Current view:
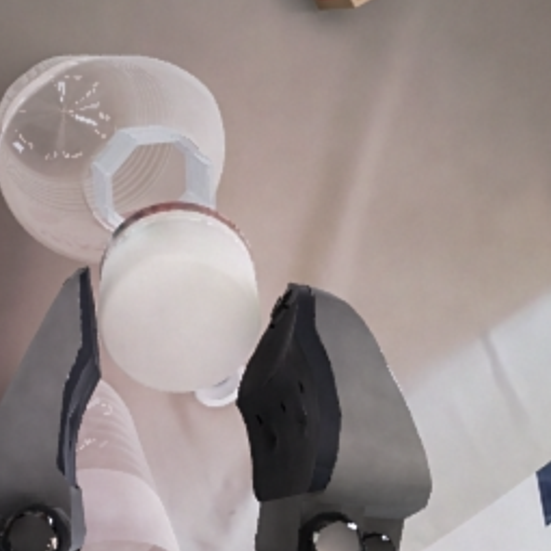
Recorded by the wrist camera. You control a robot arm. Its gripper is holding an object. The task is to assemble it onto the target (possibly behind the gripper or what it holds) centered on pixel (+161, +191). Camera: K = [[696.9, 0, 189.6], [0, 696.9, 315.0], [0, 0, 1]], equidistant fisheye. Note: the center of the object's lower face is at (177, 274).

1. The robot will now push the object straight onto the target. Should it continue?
Not yet. Tilt the object's tail end 15 degrees to the right and 8 degrees toward the top of the picture, pivoting on its leading end. Move the object 0.6 mm to the left and 15.6 mm toward the top of the picture. Then guide it straight on.
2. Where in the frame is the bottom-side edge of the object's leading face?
(177, 339)
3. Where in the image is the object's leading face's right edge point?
(254, 276)
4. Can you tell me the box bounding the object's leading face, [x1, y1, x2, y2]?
[100, 201, 254, 339]
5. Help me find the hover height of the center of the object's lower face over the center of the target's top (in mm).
10.3 mm
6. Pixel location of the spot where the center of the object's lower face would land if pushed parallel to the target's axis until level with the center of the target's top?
(164, 260)
